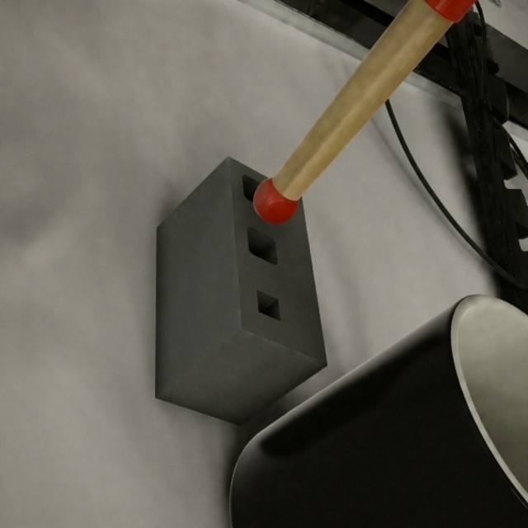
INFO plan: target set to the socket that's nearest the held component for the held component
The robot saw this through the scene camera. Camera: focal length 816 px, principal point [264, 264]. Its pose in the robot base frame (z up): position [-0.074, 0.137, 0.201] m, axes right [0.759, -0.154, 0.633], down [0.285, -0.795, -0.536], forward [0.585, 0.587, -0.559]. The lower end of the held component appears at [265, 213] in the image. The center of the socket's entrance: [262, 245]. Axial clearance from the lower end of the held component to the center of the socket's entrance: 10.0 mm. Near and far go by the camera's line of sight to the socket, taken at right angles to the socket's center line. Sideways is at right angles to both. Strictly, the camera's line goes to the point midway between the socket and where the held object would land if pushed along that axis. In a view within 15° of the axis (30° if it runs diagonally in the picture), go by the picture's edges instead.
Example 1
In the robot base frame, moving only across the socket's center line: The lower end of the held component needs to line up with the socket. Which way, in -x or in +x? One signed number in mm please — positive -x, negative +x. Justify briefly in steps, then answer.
Move down in the image ≈ 7.5 mm, along [0.73, -0.68, 0.00]
Move away from the camera ≈ 0.8 mm, along [0.68, 0.73, 0.00]
x: 7.5 × 0.73 + 0.8 × 0.68 = 6.0 mm
Answer: -6.0
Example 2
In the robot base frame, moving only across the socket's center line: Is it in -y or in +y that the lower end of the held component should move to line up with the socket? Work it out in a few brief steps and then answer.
Move down in the image ≈ 7.5 mm, along [0.73, -0.68, 0.00]
Move away from the camera ≈ 0.8 mm, along [0.68, 0.73, 0.00]
y: 7.5 × -0.68 + 0.8 × 0.73 = -4.5 mm
Answer: -y
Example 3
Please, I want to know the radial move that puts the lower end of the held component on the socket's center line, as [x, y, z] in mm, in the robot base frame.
[6.1, -4.5, 0.0]
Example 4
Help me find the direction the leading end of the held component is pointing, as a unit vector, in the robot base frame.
[0.08, -0.11, -0.99]
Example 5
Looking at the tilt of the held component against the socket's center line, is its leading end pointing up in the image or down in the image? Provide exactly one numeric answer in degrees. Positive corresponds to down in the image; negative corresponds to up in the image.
8
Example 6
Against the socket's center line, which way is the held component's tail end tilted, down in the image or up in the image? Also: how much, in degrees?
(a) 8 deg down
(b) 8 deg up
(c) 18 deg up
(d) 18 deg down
b
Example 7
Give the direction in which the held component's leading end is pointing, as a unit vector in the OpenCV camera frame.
[-0.55, 0.64, 0.53]
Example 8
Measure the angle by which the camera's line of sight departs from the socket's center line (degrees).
57
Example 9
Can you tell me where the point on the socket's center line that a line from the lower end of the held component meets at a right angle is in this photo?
[280, 229]
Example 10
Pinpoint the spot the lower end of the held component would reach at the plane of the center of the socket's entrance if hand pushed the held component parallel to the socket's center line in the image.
[246, 230]
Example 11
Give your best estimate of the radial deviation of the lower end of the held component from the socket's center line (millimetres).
7.5
